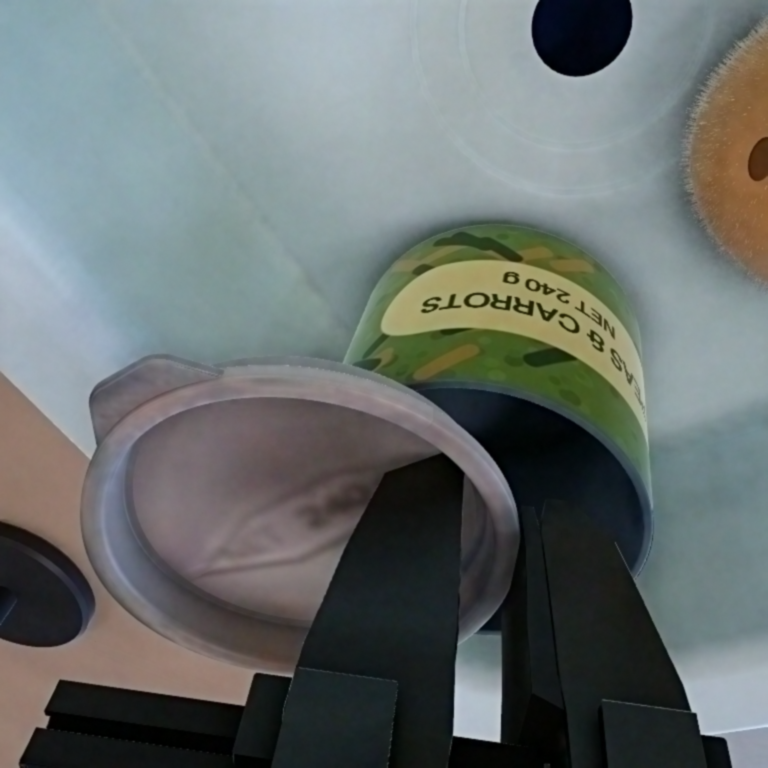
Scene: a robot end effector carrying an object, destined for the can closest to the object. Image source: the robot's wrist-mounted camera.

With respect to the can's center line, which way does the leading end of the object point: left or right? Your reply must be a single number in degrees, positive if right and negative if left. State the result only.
-9.8
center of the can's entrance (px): (467, 523)
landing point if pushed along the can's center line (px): (333, 435)
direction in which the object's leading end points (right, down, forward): [0.03, -0.62, 0.78]

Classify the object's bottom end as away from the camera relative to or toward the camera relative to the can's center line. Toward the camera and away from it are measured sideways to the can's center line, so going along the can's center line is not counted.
toward

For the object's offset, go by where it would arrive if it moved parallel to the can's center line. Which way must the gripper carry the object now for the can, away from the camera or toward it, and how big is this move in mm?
Away from the camera, 11.9 mm.
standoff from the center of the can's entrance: 17.0 mm
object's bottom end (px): (306, 505)
